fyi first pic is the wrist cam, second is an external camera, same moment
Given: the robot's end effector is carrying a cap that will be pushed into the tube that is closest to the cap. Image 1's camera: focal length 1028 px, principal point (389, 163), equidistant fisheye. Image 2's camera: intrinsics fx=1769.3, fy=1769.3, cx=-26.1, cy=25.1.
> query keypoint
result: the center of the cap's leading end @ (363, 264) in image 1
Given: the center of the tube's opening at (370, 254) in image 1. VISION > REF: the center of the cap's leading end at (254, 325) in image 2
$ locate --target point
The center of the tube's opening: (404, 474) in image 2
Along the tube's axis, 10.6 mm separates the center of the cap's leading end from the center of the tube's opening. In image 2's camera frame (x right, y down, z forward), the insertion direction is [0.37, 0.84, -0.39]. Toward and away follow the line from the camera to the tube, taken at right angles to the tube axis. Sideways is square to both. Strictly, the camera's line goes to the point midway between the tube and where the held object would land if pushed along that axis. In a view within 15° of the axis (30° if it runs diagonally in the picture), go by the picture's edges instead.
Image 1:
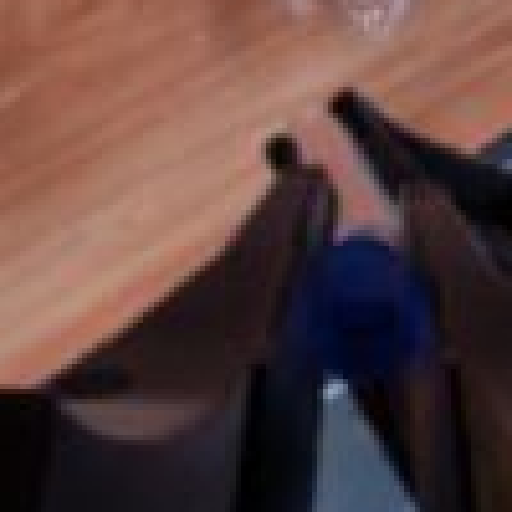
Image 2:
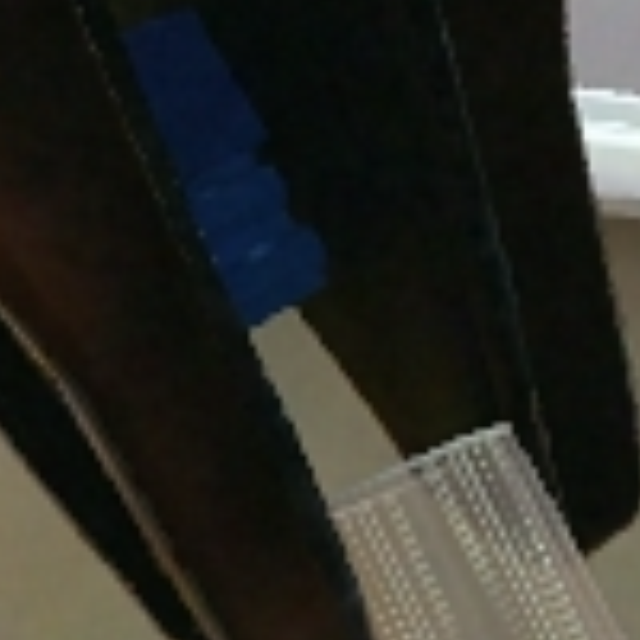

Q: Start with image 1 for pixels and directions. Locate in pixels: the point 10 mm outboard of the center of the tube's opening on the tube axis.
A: (382, 283)
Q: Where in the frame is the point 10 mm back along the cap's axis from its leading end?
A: (362, 307)
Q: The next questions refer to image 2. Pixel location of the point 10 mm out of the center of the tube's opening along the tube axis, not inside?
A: (317, 299)
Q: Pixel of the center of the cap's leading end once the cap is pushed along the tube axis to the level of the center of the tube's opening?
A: (342, 507)
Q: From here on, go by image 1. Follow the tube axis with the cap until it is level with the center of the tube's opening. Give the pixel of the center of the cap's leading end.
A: (351, 234)
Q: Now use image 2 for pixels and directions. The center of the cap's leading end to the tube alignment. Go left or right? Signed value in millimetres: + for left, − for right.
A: -3.6
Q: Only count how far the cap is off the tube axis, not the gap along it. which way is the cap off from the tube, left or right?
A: left
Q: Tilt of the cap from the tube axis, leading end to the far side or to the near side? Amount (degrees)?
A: 12° to the far side
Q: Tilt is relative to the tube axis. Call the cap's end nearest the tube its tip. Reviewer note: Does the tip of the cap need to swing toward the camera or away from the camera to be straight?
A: The tip needs to swing 12° toward the camera.
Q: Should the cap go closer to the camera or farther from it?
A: Closer
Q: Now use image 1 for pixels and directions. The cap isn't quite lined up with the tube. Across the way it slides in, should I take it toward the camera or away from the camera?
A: away
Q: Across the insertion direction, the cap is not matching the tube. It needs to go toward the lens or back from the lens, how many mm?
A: Back from the lens, 4.0 mm.
